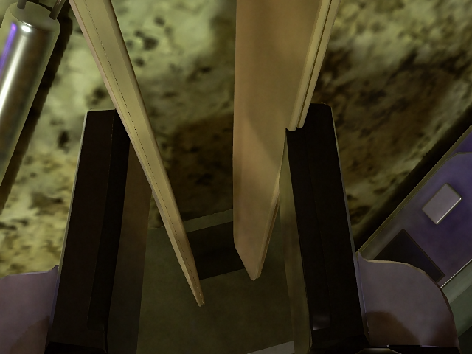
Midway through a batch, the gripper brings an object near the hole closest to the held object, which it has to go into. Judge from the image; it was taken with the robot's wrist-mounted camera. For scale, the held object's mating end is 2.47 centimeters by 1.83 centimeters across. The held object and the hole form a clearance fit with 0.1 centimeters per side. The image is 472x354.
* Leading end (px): (219, 273)
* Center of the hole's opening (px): (217, 249)
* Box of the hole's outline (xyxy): [179, 218, 256, 282]
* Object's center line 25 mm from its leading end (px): (218, 260)
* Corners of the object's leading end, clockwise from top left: (181, 268), (239, 241), (258, 278), (199, 307)
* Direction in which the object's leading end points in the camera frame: [-0.01, 0.34, 0.94]
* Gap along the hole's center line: 5 mm
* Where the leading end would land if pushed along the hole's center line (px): (220, 277)
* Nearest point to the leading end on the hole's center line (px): (217, 245)
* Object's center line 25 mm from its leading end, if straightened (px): (219, 255)
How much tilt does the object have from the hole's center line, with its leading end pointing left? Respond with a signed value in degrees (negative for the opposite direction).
0
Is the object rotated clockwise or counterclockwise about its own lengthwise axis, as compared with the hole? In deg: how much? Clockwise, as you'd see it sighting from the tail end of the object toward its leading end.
11° counterclockwise
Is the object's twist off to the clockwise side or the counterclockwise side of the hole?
counterclockwise
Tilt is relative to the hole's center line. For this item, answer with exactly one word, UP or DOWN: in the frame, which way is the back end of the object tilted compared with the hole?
DOWN
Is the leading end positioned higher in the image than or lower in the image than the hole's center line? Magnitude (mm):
11 mm lower
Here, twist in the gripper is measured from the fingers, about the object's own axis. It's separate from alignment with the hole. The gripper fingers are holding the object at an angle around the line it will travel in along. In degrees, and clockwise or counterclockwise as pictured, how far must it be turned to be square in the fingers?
25 degrees, clockwise
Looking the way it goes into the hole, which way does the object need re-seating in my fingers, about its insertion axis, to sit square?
Clockwise
